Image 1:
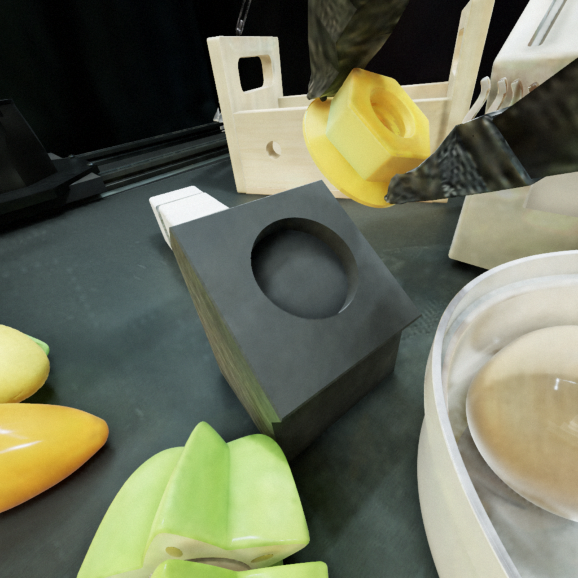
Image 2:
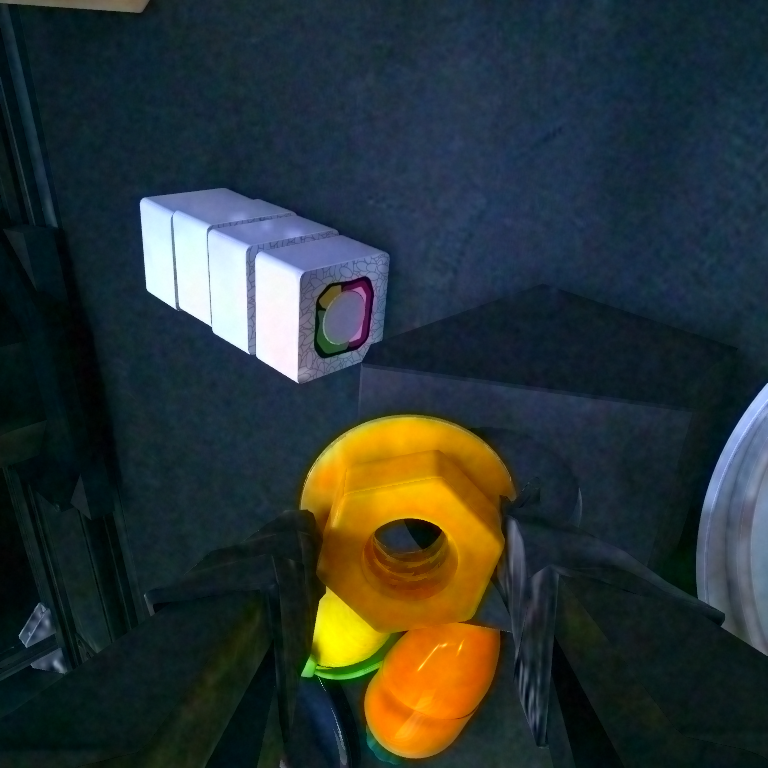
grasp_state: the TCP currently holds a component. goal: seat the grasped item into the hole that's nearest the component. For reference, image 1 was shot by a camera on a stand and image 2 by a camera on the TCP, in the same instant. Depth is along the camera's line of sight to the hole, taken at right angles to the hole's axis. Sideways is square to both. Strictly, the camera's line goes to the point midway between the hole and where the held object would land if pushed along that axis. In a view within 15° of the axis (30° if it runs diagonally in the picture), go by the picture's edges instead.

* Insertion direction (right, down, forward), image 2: [0.17, -0.40, 0.90]
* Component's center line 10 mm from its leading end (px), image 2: (409, 550)
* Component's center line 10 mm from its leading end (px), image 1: (385, 121)
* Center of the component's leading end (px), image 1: (359, 151)

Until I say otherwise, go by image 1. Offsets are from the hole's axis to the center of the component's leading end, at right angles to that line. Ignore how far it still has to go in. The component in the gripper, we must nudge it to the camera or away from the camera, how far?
To the camera, 19.9 mm.

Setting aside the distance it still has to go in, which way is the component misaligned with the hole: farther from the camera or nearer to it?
Farther
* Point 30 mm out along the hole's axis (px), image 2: (483, 611)
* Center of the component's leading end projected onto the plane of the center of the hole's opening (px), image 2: (427, 431)
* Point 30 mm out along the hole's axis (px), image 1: (352, 202)
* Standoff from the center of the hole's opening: 28.4 mm
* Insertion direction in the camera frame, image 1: [-0.29, 0.40, 0.87]
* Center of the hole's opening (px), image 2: (489, 507)
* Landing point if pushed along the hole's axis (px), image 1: (318, 216)
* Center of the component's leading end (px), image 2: (408, 515)
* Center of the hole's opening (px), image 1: (307, 264)

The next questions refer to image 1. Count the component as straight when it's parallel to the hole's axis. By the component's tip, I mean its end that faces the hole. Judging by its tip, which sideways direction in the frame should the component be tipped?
Right

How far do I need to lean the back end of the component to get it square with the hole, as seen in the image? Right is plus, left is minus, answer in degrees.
-10°

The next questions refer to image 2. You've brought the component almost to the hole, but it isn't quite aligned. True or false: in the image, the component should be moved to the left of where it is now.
False

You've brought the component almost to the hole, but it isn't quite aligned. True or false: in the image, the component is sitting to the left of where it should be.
True
